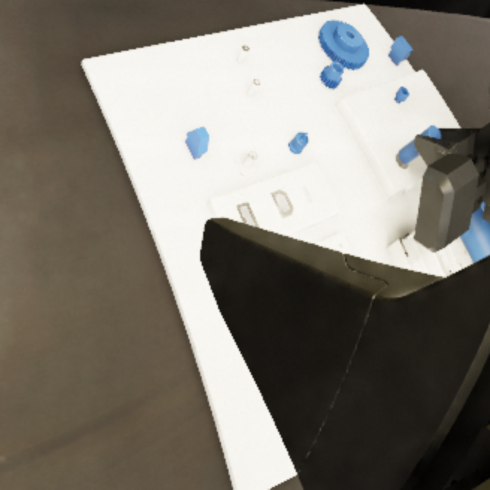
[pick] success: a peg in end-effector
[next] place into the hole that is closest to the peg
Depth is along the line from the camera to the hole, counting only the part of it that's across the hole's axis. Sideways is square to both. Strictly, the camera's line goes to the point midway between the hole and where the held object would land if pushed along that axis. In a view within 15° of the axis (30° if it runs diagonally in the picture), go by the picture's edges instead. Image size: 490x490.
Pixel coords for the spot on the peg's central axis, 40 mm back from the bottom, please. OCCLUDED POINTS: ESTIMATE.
(429, 138)
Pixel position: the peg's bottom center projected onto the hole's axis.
(404, 158)
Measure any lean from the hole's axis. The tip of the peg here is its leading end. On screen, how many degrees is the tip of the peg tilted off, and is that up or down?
6°, up
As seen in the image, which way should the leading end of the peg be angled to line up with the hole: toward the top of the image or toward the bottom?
bottom
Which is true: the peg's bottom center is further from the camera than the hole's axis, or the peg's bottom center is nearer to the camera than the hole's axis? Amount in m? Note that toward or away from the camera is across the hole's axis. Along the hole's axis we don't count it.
Unclear from this view: probably between 0.0060 m nearer and 0.0040 m further. I'd look again from closer, or from another side.
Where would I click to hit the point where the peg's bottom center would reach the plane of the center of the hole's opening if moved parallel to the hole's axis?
(402, 158)
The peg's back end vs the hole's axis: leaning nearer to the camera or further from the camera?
Nearer
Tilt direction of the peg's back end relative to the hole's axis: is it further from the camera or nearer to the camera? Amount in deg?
Nearer, 5°
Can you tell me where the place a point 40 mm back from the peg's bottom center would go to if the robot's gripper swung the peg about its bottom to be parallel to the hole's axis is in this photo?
(427, 132)
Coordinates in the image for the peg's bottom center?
(404, 156)
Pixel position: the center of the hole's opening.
(402, 160)
